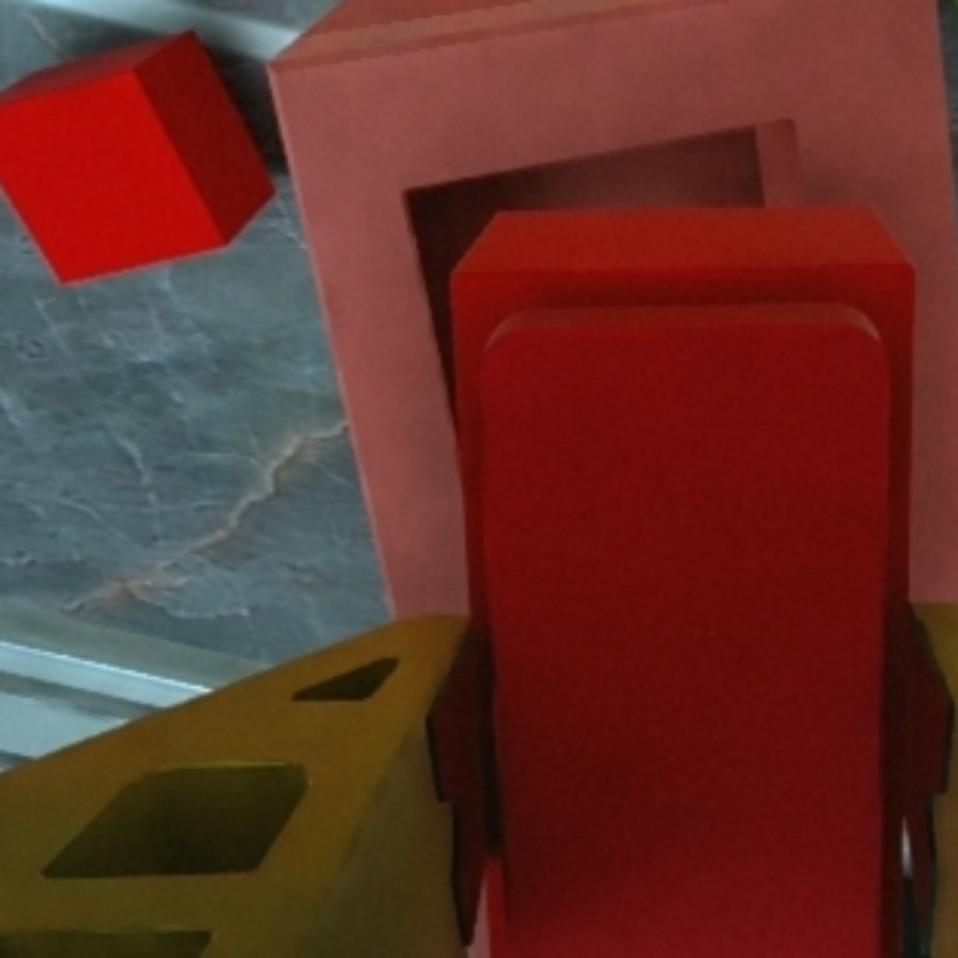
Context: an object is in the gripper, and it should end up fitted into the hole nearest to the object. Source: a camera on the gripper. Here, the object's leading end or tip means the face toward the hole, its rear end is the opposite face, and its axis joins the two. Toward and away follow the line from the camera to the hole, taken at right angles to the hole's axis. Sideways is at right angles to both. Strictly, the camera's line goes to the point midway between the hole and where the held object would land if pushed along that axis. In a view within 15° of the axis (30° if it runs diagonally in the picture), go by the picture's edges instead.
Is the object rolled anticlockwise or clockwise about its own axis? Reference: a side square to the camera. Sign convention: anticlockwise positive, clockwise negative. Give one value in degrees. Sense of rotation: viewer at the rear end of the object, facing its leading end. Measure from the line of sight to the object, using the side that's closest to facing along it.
1

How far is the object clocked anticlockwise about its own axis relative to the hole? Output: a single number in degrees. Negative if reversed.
-7

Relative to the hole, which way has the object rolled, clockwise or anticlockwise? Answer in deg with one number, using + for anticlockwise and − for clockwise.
-7

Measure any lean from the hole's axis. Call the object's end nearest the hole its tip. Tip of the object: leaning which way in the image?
Right

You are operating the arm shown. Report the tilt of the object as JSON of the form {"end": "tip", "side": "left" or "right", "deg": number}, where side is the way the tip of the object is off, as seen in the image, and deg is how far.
{"end": "tip", "side": "right", "deg": 13}
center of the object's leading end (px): (692, 558)
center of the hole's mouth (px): (661, 492)
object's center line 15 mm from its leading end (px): (692, 660)
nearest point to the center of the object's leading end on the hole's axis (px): (692, 554)
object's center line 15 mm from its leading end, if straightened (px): (739, 654)
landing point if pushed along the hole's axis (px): (662, 495)
